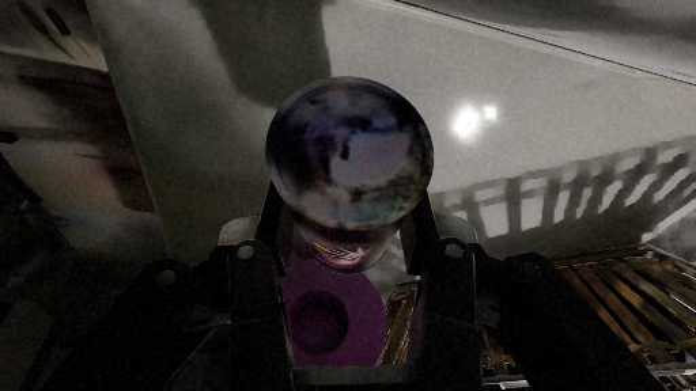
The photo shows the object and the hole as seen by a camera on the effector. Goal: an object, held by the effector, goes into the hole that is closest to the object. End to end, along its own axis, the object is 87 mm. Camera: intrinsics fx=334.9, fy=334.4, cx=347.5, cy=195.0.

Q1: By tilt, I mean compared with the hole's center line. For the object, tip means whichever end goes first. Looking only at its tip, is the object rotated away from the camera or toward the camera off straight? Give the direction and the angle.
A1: Away from the camera, 19°
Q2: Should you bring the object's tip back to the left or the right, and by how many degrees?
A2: The left, 2°
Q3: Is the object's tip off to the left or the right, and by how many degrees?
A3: The right, 2°
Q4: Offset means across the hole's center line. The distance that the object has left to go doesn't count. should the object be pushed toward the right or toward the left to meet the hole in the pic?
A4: toward the left
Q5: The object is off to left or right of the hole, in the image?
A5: Right
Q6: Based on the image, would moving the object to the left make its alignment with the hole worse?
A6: No
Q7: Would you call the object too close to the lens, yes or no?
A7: No
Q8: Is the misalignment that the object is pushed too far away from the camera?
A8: Yes
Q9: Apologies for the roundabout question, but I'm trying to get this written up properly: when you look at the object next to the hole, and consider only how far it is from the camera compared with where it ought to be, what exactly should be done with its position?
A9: Move it closer to the camera
